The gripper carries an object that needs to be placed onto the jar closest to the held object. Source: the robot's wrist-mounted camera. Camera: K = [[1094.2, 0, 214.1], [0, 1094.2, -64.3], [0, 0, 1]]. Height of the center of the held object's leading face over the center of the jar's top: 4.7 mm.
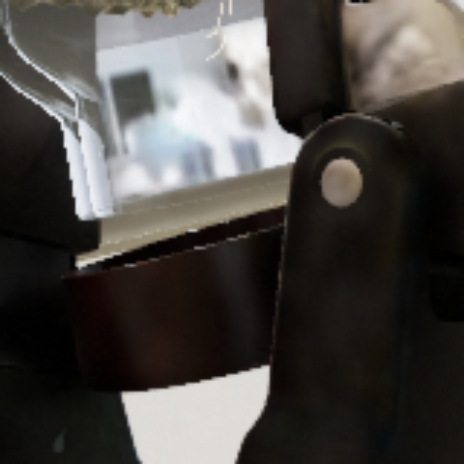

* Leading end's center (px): (243, 224)
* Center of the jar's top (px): (237, 185)
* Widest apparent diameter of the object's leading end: 377 px
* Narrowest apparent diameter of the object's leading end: 20 px
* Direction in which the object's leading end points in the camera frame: [-0.26, -0.94, 0.20]
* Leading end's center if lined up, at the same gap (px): (245, 224)
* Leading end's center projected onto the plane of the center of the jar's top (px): (235, 184)
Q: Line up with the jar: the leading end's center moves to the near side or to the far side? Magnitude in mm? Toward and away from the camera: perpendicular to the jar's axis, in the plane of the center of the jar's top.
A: Hard to tell from this view: probably between 14 mm to the near side and 14 mm to the far side. I'd look again from closer, or from another side.
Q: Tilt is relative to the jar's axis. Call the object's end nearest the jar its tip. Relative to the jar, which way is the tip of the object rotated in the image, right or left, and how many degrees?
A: Left, 3 degrees
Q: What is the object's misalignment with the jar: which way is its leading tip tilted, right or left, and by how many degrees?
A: Left, 3 degrees
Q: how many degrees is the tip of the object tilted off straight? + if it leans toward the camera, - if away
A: +4°
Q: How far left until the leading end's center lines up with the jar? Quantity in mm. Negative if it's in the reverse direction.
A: 0
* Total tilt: 5°
